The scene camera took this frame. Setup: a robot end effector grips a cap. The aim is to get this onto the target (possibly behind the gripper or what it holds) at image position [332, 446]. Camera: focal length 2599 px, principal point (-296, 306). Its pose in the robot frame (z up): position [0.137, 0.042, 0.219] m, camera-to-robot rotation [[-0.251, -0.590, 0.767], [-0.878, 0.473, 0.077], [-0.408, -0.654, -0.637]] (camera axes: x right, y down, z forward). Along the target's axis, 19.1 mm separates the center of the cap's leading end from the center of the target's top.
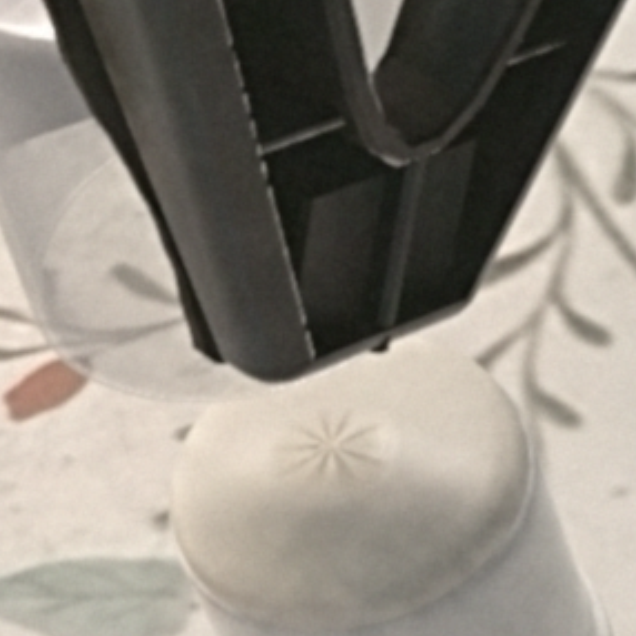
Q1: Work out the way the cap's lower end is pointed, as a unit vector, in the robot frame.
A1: [-0.04, 0.06, -1.00]
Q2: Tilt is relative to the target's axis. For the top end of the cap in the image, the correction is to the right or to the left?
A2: left
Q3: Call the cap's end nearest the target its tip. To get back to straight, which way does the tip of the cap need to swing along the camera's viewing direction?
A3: Away from the camera
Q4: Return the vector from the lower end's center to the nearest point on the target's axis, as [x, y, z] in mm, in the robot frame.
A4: [-0.2, -0.1, 0.0]
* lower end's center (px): (245, 241)
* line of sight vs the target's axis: 42°
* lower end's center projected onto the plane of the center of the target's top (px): (329, 445)
